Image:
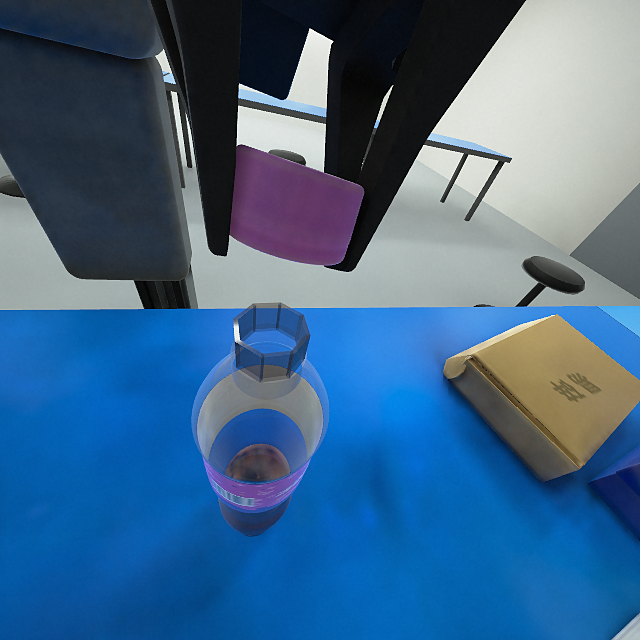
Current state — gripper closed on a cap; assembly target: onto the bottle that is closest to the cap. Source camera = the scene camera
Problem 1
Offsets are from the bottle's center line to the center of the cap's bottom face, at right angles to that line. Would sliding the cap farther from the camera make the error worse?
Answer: Yes
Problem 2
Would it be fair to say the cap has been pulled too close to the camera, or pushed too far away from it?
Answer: pushed
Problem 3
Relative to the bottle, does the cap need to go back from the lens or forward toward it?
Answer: Forward toward the lens, 3 mm.
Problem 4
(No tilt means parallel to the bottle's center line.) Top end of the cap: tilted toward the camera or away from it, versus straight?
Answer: Away
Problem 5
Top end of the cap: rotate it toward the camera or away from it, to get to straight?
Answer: Toward
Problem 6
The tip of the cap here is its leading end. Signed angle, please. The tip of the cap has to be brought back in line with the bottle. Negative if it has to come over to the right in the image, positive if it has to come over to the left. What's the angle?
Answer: -7°
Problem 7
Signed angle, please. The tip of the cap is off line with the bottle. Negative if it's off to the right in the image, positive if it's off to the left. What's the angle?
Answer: 7°
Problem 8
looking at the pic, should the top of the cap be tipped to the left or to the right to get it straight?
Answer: left
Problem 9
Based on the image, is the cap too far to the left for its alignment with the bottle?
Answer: No
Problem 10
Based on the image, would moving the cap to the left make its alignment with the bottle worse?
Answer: No
